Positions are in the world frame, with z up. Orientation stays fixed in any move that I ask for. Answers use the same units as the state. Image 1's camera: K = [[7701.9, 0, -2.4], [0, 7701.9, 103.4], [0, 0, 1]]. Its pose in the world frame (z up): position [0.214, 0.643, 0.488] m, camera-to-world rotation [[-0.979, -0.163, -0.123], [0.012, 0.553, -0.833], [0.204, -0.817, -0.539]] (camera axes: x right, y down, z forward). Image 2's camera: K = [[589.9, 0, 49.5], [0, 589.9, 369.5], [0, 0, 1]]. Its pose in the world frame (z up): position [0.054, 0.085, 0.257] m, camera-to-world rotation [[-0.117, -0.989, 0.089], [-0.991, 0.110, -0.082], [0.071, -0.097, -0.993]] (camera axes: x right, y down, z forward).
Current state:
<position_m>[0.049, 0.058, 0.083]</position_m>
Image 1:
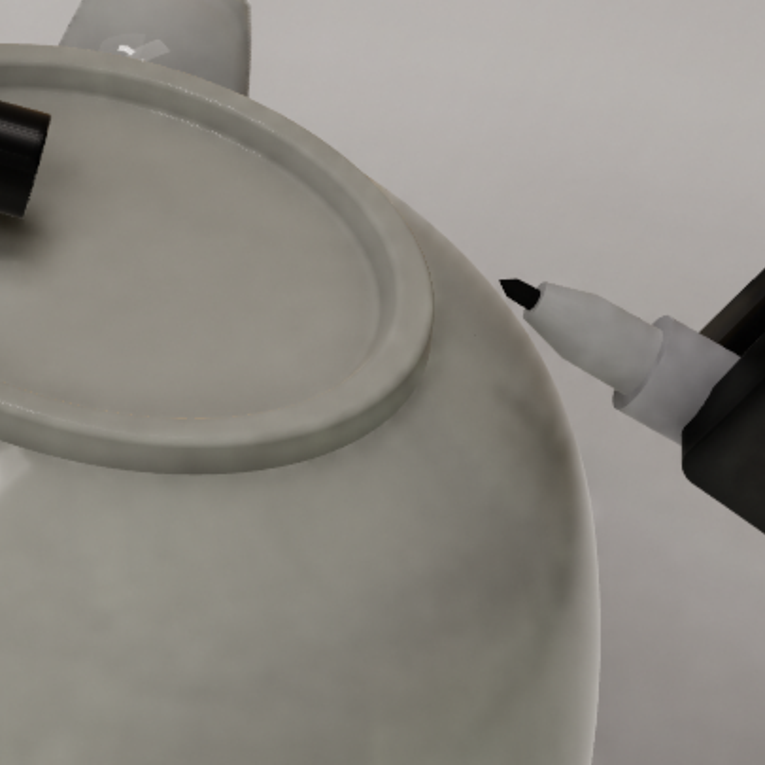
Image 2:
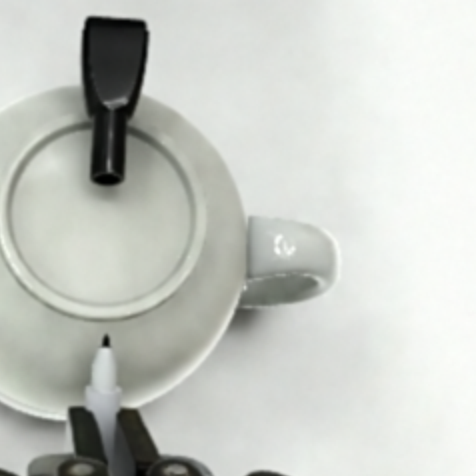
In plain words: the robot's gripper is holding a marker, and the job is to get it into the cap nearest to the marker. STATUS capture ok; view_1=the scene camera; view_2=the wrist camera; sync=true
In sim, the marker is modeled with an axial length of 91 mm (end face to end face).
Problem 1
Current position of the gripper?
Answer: [0.049, 0.058, 0.083]
